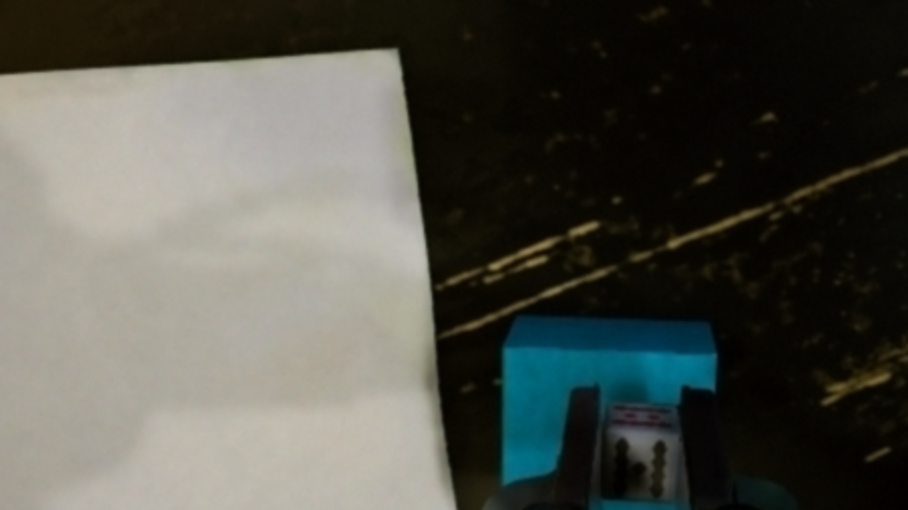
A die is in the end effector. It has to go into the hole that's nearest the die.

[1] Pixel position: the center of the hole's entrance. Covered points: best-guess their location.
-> (650, 439)

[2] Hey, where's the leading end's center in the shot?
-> (639, 435)

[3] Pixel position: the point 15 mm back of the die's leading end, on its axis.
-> (639, 467)

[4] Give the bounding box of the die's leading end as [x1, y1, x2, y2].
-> [601, 399, 678, 471]

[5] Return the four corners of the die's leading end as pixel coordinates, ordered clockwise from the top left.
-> (605, 399), (678, 404), (673, 471), (601, 467)

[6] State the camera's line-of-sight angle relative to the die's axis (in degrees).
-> 24 degrees

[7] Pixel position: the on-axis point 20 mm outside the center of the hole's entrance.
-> (651, 479)

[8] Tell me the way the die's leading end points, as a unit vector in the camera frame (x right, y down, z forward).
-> [-0.01, -0.20, 0.98]

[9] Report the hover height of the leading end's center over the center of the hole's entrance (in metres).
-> 0.012 m

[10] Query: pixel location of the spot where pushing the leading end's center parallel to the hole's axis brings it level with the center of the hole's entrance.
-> (639, 413)

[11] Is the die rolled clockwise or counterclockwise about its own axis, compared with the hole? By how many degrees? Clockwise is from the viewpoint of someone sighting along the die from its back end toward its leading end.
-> clockwise, 2 degrees

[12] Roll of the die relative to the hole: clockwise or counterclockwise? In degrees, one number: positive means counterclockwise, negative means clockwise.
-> -2

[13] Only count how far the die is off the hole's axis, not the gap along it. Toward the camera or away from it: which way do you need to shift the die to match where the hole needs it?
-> Away

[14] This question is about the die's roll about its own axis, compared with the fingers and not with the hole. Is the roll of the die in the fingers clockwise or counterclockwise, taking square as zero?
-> clockwise
